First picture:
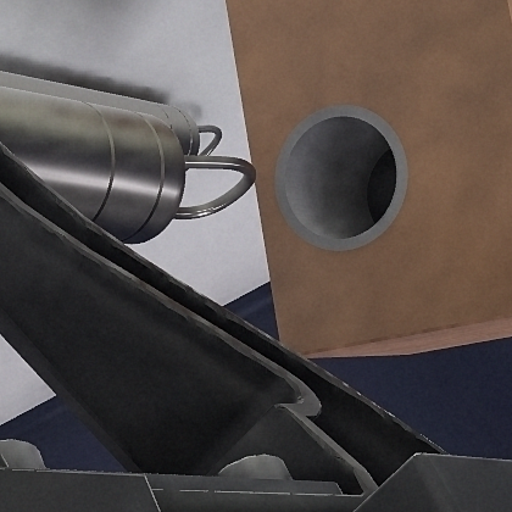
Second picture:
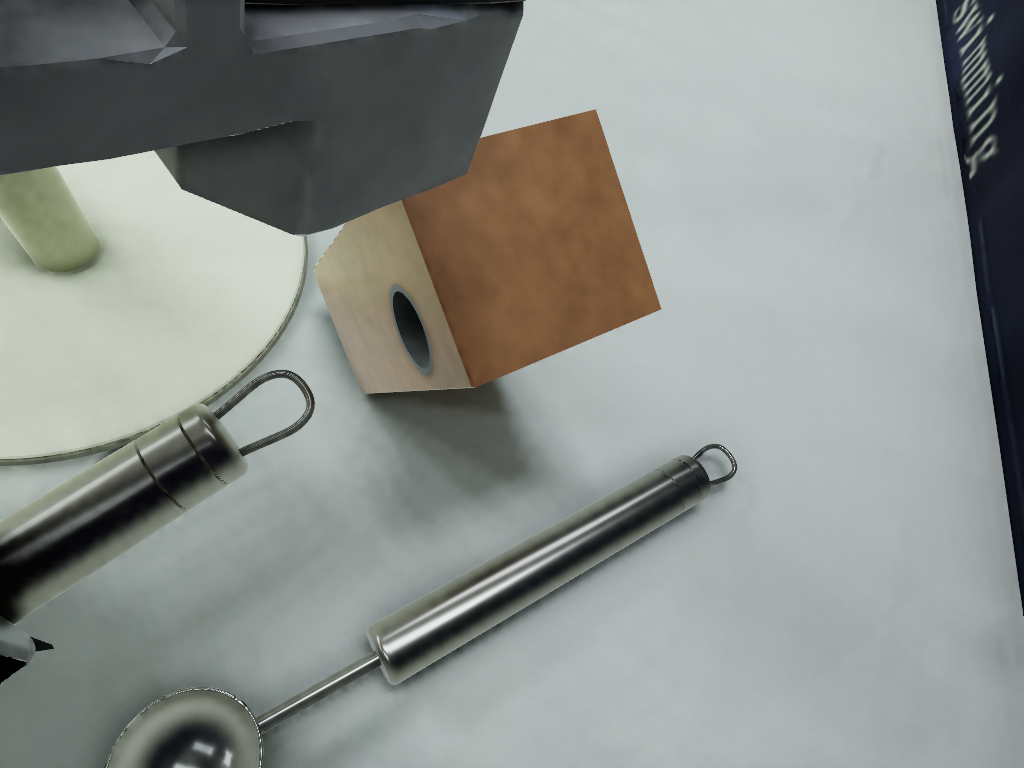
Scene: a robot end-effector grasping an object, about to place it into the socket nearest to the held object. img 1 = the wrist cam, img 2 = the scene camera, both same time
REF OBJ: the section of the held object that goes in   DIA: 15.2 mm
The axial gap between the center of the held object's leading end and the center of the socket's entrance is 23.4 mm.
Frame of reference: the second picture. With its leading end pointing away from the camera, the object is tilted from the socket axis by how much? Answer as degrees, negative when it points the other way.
-4
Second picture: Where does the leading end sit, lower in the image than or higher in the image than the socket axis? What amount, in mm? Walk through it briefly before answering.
Leading end at (307, 385), socket at (410, 330)
Gap along the axis ≈ 23.4 mm
Pushed straight in, it lands at (420, 342)
Its miss has a component of 14.7 px down in the image
Scale that way ≈ 4.96 px/mm
Offset = 14.7 / 4.96 = 3.0 mm
Final answer: lower, 3.0 mm
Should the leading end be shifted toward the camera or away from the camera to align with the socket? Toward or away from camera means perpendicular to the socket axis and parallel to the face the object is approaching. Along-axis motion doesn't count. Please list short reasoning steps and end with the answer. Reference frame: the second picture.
The second picture: leading end at (307, 385), socket at (410, 330)
The first picture: leading end at (239, 194), socket at (339, 177)
Let g be the gap along the axis, d the offset away from the second picture's camera, and s the offset downward in the second picture
s ≈ 3.0 mm
In the second picture it looks 21.4 mm out along the axis: 0.96 g + 0.29 d = 21.4
In the first picture it looks 4.3 mm across the axis (down is positive): -0.92 d + 0.4 s = 4.3
Solving: g = 23.3 mm, d = -3.4 mm
Final answer: away
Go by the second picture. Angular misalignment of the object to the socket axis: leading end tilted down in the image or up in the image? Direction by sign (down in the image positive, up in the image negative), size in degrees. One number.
-12
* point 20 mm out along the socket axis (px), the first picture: (269, 163)
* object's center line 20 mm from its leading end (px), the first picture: (122, 176)
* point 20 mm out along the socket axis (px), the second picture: (316, 364)
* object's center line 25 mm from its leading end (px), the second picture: (183, 463)
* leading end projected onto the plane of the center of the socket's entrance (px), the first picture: (324, 207)
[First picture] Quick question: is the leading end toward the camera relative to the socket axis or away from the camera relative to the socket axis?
away
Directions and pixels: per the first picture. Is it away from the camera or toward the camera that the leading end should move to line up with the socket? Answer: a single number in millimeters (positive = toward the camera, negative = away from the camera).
1.5
